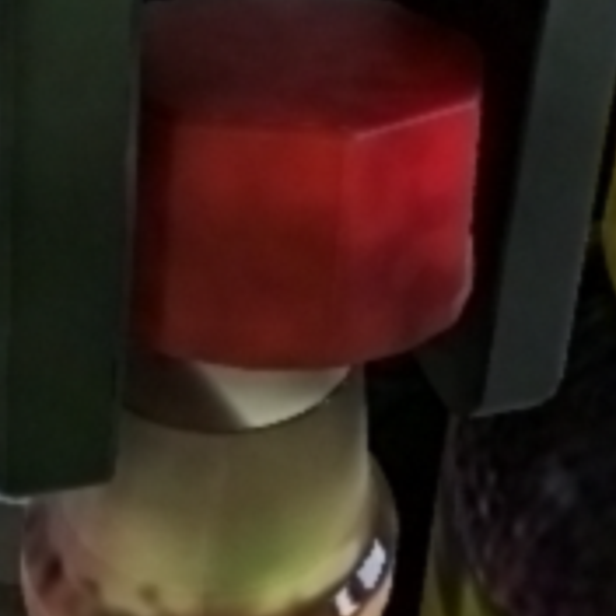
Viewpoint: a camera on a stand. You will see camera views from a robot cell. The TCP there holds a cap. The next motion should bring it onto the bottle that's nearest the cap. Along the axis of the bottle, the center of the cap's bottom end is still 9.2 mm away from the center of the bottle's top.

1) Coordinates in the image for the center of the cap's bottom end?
[275, 272]
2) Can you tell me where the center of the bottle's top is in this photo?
[224, 332]
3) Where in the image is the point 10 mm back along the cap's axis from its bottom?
[283, 121]
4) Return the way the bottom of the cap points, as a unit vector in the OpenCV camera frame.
[-0.09, 0.95, 0.29]
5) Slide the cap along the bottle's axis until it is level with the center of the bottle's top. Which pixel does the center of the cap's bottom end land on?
[268, 380]
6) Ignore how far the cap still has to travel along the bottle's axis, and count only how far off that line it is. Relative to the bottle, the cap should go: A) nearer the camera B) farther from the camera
B
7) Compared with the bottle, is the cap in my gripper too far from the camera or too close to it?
It's too close to the camera.
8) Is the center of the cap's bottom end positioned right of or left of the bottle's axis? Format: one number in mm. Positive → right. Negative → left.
3.0
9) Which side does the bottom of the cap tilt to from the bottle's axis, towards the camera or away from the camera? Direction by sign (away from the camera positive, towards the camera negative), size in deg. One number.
-15
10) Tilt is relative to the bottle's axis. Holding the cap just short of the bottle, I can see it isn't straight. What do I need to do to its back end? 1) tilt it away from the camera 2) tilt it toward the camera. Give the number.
2
